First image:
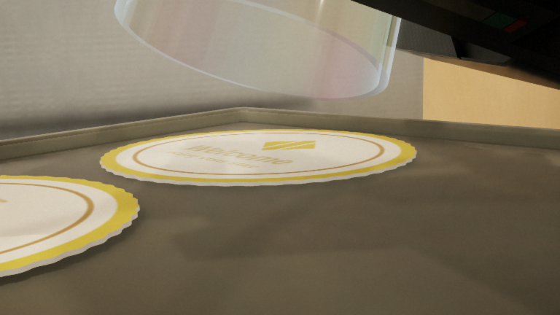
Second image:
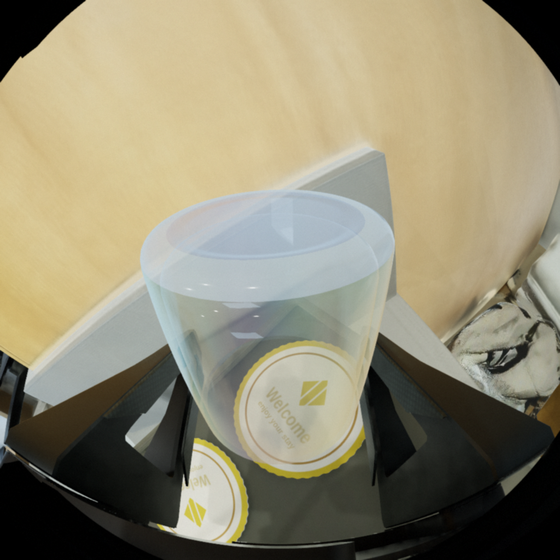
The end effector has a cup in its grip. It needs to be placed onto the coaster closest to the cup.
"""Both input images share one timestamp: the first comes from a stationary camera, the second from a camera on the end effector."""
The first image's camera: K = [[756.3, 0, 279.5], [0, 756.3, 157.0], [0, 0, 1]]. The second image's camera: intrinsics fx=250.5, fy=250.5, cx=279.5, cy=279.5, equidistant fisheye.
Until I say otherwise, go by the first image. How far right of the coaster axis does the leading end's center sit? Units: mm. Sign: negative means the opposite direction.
-1.3
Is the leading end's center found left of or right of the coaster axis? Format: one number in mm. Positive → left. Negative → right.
1.3
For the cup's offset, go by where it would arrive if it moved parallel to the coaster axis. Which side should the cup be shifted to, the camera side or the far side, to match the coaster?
The camera side, 3.0 mm.
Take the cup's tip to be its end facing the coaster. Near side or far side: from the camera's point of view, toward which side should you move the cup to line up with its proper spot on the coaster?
Near side
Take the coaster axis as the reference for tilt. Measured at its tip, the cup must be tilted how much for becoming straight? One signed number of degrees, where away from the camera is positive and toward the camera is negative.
+20°
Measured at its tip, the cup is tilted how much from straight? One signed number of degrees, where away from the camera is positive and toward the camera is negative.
-20°
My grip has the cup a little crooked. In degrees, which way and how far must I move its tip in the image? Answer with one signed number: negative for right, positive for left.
-16°
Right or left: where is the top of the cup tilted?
right
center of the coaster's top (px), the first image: [259, 150]
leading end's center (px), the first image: [251, 53]
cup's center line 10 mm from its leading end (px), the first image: [261, 16]
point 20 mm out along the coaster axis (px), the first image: [256, 72]
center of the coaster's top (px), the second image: [298, 406]
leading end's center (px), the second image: [279, 390]
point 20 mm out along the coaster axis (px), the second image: [284, 398]
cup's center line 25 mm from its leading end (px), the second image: [276, 356]
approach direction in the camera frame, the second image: [0.37, 0.60, 0.71]
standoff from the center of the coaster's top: 24.7 mm
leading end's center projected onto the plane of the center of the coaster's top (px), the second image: [296, 400]
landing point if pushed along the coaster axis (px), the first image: [254, 148]
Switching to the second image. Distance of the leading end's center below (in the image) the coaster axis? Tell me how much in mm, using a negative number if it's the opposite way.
-3.1
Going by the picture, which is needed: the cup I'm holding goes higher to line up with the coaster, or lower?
lower
